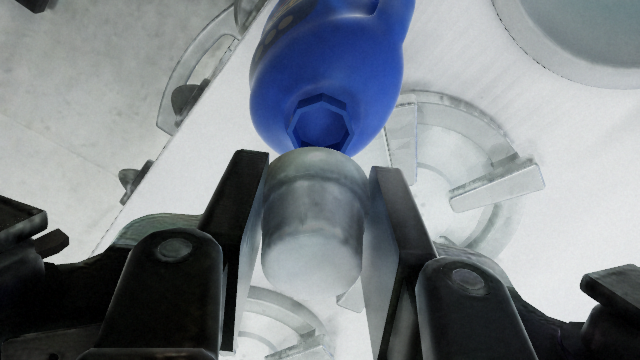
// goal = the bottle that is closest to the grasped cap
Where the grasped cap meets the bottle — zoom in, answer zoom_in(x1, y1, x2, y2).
zoom_in(160, 0, 510, 350)
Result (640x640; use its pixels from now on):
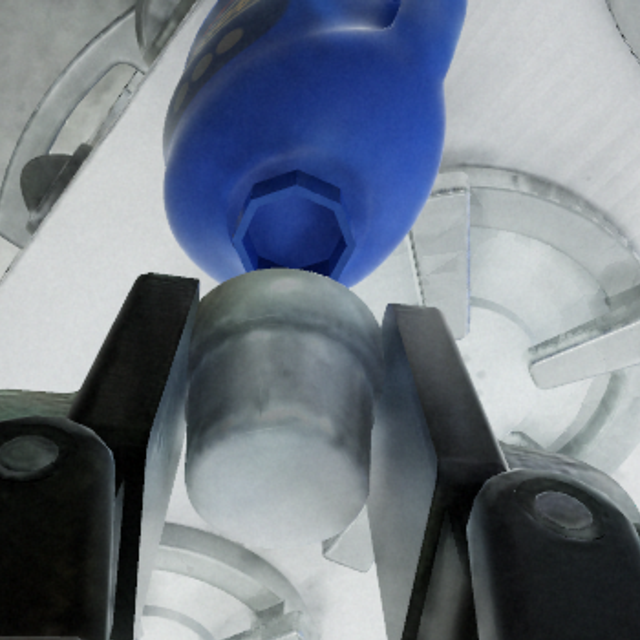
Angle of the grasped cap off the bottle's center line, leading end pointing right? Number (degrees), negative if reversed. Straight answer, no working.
-1
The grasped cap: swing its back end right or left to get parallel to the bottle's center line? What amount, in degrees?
Left, 1 degree
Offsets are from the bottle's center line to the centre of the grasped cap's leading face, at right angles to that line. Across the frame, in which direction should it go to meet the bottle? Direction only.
right
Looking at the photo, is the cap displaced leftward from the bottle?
Yes
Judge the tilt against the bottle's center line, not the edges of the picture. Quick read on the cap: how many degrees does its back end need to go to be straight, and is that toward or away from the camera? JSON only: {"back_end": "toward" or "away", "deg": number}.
{"back_end": "toward", "deg": 5}
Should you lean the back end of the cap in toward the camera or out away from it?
toward
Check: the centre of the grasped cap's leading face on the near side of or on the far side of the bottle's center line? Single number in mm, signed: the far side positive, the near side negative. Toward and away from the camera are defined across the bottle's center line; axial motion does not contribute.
-3.7
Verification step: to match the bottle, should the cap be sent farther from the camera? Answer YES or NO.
YES
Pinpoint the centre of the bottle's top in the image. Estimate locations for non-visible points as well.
(294, 243)
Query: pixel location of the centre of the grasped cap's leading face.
(282, 349)
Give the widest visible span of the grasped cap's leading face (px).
202 px
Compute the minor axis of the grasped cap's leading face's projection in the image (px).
159 px
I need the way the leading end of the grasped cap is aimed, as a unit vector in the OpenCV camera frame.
[0.01, -0.59, 0.81]
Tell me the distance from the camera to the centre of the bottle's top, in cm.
14.6 cm
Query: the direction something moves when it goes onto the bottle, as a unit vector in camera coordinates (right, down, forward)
[0.02, -0.52, 0.85]
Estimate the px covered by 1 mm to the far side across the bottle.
5.7
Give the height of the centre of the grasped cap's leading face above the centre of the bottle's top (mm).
36.9 mm
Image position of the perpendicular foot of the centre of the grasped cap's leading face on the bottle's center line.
(287, 375)
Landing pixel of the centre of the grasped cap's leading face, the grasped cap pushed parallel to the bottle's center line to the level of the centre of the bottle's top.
(290, 222)
